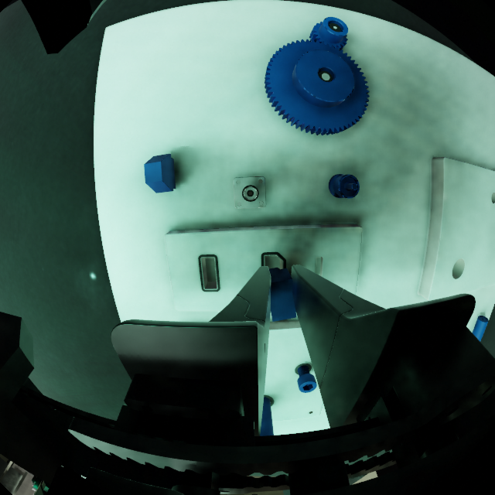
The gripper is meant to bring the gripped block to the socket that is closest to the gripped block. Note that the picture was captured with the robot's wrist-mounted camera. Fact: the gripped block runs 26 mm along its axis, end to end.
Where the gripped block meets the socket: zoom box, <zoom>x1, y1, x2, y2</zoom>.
<zoom>220, 230, 320, 330</zoom>
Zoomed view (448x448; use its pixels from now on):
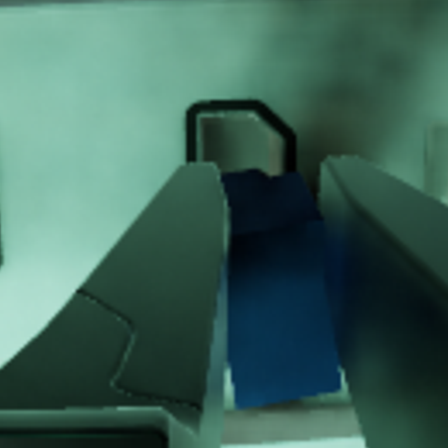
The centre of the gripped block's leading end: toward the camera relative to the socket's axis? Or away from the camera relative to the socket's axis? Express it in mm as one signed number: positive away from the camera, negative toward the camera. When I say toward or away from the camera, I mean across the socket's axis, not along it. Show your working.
Leading end at [251, 229], socket at [241, 184]
Gap along the axis ≈ 0.8 mm
Pushed straight in, it lands at [250, 227]
Its miss has a component of 43.7 px away from the camera
Scale that way ≈ 7.06 px/mm
Offset = 43.7 / 7.06 = 6.2 mm
So: 6.2
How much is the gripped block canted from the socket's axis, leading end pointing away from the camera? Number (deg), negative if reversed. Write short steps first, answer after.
If it were straight, the gripped block would be seen about 24° from end-on
It's seen about 23° from end-on
Its rear end leans 24 - 23 = 1° toward the camera, so its leading end points away from the camera
So: 1
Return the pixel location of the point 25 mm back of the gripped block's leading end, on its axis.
[277, 313]
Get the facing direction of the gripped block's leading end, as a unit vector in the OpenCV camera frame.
[0.00, -0.23, 0.97]
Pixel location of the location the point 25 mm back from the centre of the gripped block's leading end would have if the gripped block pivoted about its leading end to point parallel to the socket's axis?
[278, 319]
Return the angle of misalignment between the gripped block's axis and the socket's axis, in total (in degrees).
2°
